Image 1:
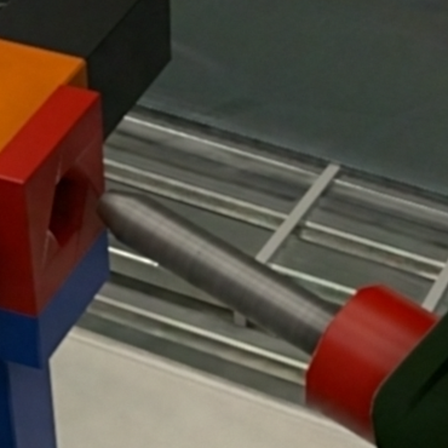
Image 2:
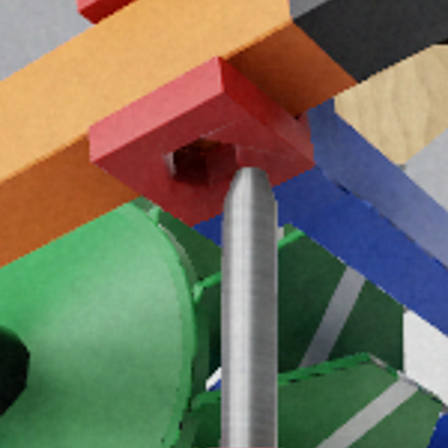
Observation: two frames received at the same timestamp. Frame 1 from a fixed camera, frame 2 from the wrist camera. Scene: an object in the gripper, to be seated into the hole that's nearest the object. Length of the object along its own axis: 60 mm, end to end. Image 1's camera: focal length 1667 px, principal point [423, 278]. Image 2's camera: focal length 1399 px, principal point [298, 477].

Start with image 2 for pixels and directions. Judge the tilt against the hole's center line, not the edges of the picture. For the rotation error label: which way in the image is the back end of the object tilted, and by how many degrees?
Left, 8°

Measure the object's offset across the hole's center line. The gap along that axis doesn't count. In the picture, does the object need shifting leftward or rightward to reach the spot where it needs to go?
It needs shifting leftward.

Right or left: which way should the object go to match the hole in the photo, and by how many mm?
Left, 4.9 mm

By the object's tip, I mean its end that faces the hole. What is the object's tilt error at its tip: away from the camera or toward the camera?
The tip is off by 14° toward the camera.
